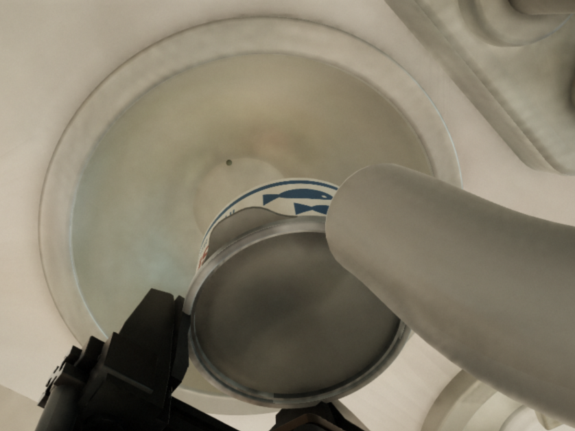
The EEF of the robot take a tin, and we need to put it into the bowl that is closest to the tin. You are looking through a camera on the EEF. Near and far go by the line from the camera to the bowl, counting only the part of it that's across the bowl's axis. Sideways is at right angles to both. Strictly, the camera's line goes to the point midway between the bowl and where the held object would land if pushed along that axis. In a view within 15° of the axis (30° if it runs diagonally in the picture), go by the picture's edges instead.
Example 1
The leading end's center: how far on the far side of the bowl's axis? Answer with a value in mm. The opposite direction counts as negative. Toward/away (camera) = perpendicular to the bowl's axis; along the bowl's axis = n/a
-5

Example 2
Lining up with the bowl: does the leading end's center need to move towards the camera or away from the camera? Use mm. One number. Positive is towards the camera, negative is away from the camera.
-5

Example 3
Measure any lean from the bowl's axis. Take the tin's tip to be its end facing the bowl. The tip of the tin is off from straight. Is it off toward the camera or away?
toward

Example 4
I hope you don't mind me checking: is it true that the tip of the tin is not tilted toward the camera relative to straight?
No
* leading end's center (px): [289, 264]
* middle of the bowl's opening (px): [263, 253]
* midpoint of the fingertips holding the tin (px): [231, 360]
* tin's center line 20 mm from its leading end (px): [294, 300]
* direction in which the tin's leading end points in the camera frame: [-0.01, -0.53, 0.85]
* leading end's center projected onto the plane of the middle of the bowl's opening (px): [275, 234]
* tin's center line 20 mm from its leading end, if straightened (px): [303, 294]
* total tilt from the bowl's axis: 10°
